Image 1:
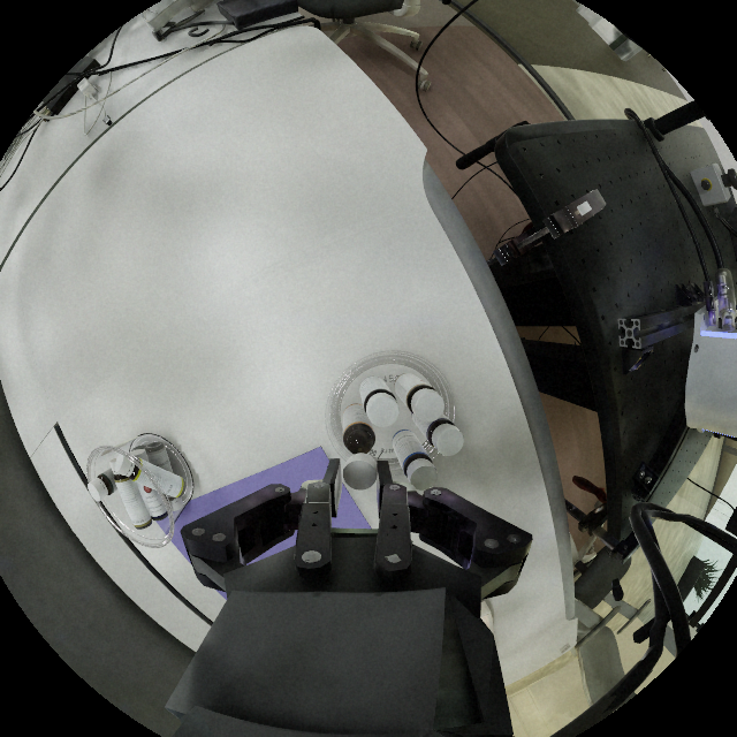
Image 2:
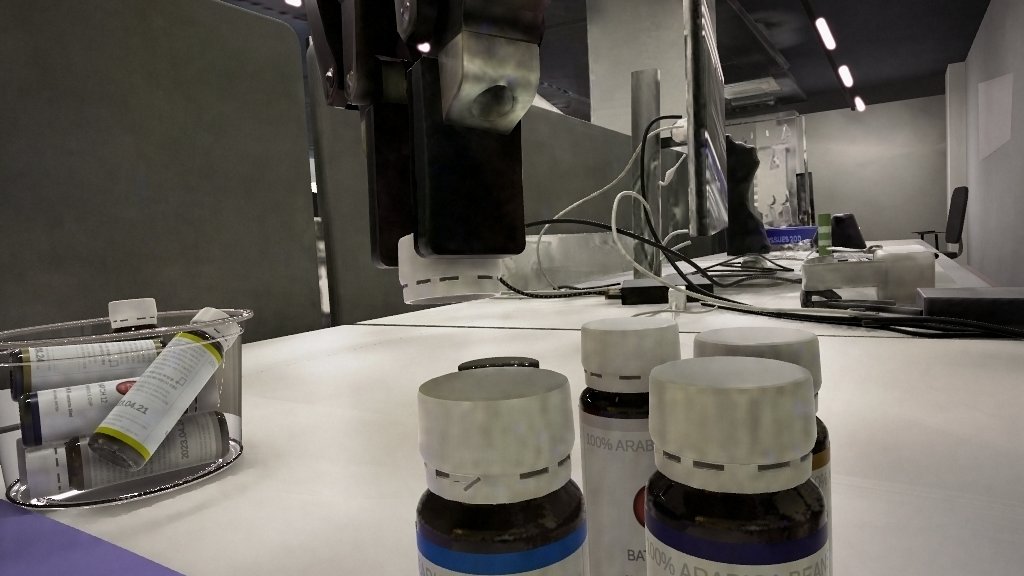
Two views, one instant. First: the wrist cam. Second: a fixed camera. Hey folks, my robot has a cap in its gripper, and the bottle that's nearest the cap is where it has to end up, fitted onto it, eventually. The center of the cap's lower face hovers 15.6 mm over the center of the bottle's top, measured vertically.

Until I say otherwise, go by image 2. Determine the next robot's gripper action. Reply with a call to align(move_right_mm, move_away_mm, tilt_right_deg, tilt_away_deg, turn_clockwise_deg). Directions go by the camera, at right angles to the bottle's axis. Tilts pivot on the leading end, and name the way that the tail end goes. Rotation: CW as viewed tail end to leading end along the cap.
align(9.1, 4.9, 1, -9, 0)
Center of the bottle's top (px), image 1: (360, 444)
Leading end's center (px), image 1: (361, 467)
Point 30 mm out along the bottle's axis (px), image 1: (362, 462)
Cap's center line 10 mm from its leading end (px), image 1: (360, 473)
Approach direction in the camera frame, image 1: [-0.08, -0.14, 0.99]
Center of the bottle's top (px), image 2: (498, 364)
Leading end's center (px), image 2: (452, 299)
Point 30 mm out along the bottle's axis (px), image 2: (490, 229)
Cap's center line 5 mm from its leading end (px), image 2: (451, 276)
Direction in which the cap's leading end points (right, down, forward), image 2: [0.09, 0.99, -0.09]
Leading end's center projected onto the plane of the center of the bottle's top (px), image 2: (457, 371)
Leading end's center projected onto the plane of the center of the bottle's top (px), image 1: (360, 457)

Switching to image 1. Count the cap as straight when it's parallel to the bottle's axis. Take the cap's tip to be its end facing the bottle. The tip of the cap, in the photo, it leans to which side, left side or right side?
right

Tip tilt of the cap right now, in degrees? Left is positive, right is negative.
-9°
